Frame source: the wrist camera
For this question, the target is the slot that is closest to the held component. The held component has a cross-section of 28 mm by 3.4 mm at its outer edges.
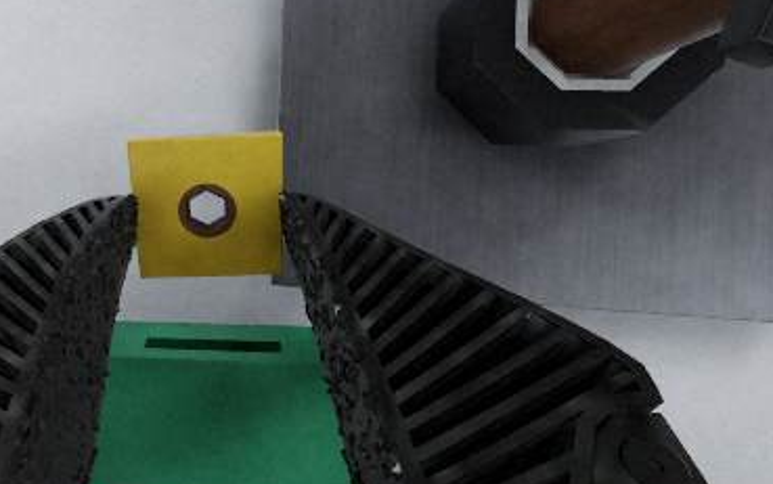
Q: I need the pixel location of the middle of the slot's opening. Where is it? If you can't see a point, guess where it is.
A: (212, 344)

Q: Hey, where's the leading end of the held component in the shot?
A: (210, 273)

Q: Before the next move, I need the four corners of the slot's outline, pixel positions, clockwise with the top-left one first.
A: (147, 337), (281, 341), (282, 353), (143, 348)

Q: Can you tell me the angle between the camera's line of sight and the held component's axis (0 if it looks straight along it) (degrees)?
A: 61°

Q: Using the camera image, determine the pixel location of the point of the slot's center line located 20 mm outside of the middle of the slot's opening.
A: (208, 257)

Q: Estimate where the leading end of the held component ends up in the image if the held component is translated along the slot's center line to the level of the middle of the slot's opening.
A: (213, 345)

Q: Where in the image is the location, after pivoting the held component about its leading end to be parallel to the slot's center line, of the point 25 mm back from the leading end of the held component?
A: (205, 150)

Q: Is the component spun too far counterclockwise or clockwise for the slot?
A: Counterclockwise

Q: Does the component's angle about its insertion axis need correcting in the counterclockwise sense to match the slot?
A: No.

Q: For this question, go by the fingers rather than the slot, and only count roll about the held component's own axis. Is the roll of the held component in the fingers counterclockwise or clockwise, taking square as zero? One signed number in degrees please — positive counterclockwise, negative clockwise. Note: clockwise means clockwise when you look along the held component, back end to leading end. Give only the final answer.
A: 1
